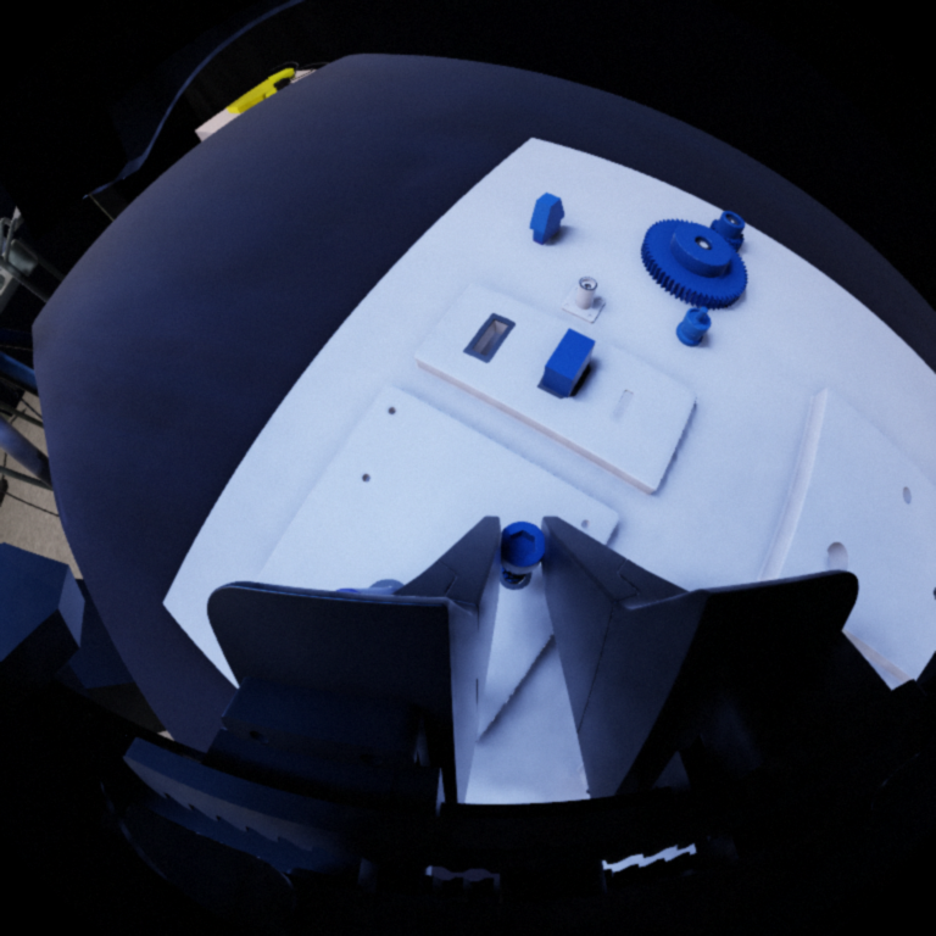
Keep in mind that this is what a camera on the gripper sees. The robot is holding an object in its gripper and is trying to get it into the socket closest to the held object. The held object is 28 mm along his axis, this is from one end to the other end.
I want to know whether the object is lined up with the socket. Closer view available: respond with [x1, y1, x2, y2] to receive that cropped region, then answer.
[470, 480, 600, 610]
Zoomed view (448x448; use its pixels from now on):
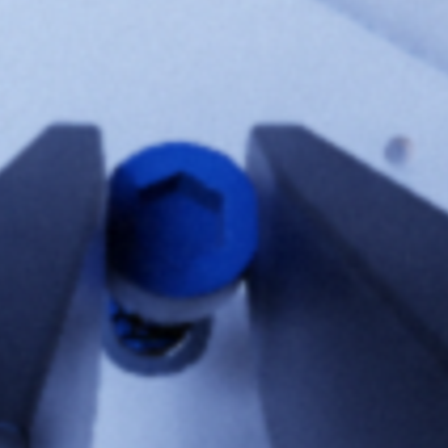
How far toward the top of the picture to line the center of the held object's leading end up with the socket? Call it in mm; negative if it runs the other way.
-0.1
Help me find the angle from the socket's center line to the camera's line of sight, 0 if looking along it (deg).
1 degree
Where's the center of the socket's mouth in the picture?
x=151, y=316
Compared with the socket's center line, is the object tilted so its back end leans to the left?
no
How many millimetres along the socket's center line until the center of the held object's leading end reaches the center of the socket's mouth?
Unclear when looking along the axis: probably 13 to 29 mm. A side view would help.
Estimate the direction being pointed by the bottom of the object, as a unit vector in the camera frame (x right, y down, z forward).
[0.03, 0.48, 0.88]
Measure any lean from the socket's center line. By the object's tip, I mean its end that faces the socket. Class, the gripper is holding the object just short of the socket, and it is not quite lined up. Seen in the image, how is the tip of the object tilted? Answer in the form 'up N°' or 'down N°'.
down 13°
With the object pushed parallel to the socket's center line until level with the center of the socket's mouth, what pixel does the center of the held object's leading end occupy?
x=150, y=315
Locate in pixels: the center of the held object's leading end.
x=152, y=311
